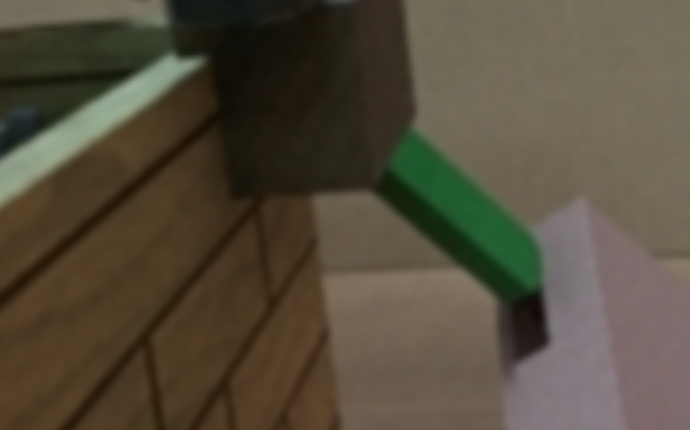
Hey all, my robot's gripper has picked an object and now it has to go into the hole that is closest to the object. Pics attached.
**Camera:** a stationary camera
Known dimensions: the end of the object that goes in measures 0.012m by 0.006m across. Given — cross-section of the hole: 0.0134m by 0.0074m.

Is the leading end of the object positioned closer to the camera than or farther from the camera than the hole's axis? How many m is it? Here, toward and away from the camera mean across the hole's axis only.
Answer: Farther, 0.0021 m
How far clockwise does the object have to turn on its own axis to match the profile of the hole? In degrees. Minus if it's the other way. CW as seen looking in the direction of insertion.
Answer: -6
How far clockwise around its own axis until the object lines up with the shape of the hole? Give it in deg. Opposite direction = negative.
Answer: -6
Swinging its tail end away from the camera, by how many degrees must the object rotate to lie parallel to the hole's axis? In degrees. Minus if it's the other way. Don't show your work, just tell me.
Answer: -4
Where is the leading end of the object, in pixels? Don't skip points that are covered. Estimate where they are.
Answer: (529, 278)
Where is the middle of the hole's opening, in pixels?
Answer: (528, 321)
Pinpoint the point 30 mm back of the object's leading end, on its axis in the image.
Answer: (412, 176)
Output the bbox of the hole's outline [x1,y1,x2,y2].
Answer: [508, 280, 550, 365]
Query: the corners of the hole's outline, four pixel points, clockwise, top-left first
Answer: (508, 299), (541, 280), (550, 345), (515, 365)
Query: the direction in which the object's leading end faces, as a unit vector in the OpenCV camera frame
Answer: [0.64, 0.66, 0.40]
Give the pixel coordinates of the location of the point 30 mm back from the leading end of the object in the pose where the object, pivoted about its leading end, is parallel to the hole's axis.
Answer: (412, 188)
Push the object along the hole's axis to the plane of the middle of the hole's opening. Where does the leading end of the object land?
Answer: (542, 288)
